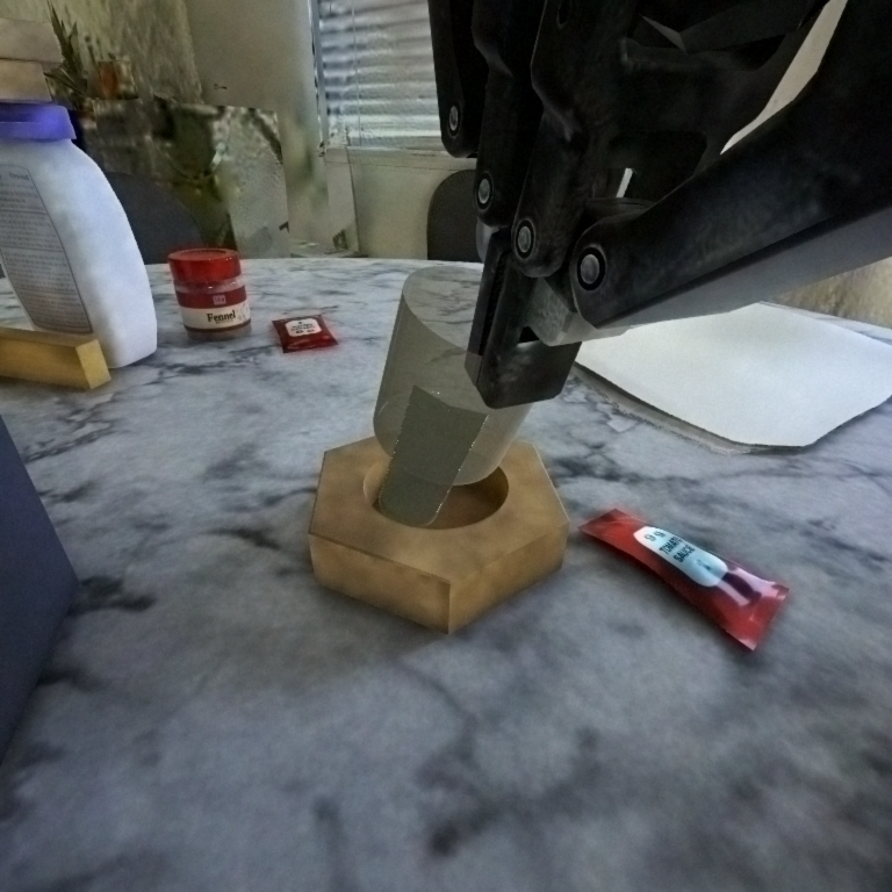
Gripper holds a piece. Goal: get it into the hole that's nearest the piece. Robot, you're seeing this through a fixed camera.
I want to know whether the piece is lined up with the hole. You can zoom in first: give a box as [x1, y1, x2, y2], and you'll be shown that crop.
[270, 300, 580, 610]
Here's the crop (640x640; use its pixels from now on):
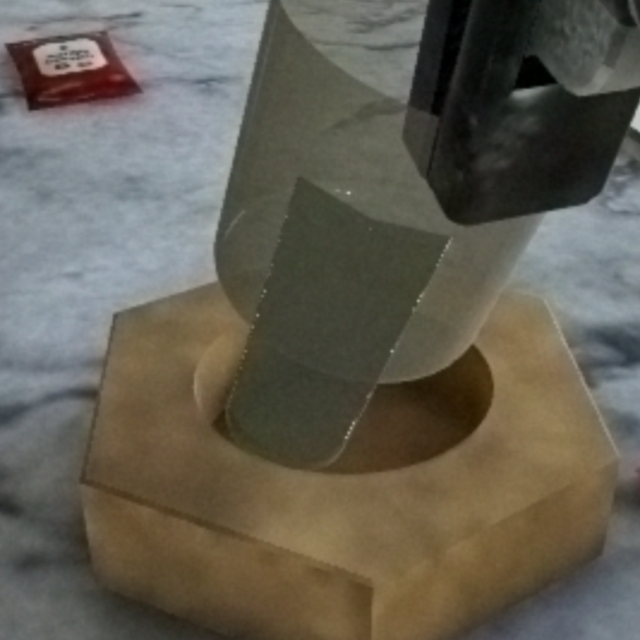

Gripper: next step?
Swing the piece's top 15° to the left and 13° away from the viewer, pivoting on its lower end. Then slide it straight in.

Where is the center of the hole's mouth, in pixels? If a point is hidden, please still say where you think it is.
(344, 375)

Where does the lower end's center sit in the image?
(347, 282)

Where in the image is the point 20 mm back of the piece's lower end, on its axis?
(385, 186)

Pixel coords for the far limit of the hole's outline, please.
(345, 298)

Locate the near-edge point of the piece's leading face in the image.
(337, 383)

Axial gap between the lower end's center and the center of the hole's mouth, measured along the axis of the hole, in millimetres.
18.3 mm

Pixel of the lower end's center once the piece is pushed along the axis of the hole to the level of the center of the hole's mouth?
(346, 377)

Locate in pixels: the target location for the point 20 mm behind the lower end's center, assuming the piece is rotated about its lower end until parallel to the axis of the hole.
(349, 166)

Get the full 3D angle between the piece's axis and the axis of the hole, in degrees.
20
